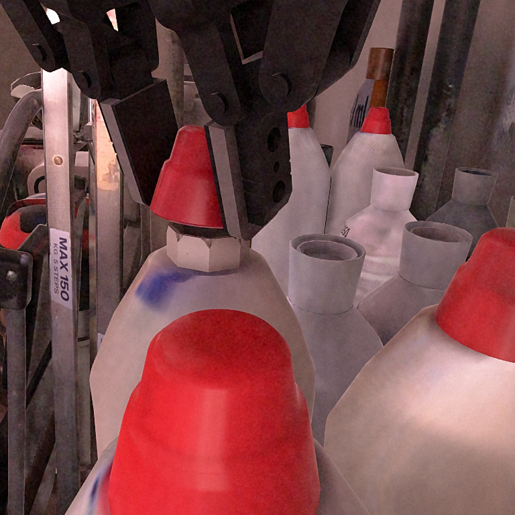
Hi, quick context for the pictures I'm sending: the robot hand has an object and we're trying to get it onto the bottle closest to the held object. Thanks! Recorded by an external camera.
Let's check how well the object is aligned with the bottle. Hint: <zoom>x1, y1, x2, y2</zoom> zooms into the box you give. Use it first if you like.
<zoom>120, 90, 310, 280</zoom>
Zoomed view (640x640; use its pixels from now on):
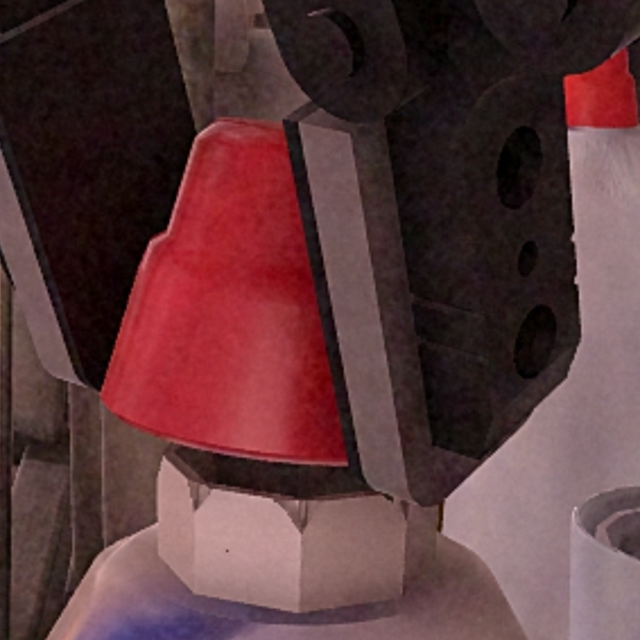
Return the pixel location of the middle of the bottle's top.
[300, 453]
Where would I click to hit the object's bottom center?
[280, 419]
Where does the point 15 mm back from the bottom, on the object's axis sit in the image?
[295, 269]
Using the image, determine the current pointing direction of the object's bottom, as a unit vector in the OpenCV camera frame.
[-0.13, 0.94, 0.30]
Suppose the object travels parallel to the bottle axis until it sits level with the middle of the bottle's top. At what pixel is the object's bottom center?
[279, 462]
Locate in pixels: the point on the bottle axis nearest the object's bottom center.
[302, 411]
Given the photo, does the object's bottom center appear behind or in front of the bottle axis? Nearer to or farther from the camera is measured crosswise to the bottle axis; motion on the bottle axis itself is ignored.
In front
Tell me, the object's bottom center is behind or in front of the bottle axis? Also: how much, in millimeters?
In front, 3 mm
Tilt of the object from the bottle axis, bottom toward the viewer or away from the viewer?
Toward
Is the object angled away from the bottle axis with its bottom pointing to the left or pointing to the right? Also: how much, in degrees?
Left, 4°
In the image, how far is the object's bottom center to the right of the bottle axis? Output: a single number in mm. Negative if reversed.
-2
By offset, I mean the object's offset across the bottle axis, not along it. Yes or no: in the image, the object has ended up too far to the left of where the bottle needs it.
Yes
